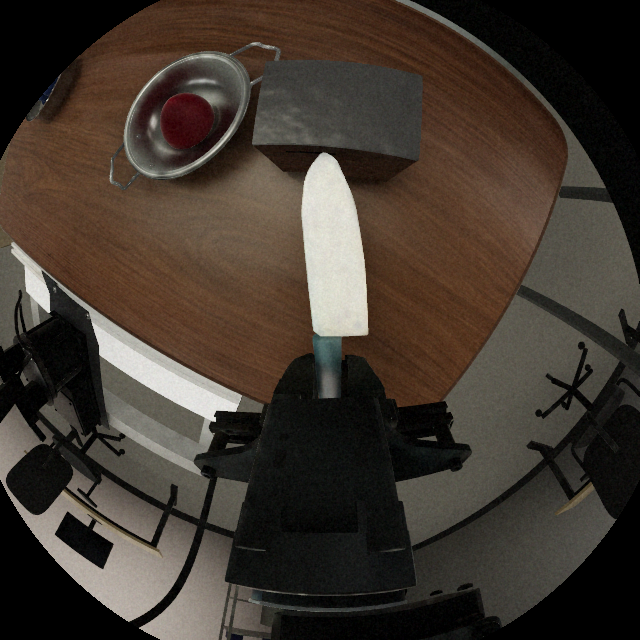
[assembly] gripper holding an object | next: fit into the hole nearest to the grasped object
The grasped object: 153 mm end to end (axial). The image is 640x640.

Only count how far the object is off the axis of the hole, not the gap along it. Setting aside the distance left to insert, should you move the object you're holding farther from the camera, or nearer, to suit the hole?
Farther

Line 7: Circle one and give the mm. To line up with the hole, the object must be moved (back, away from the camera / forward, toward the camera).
Back, away from the camera, 9.9 mm

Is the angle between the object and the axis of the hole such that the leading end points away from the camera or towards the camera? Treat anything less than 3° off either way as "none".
none

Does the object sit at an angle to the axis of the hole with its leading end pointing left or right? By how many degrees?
9.2° left

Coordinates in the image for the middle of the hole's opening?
(310, 152)

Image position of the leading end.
(324, 152)

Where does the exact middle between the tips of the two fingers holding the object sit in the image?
(329, 368)

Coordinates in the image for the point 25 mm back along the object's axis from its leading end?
(328, 208)

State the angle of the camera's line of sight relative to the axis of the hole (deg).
74.6

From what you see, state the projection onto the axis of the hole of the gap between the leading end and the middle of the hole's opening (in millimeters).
2.2

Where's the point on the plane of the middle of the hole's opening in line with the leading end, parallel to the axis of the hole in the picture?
(324, 148)
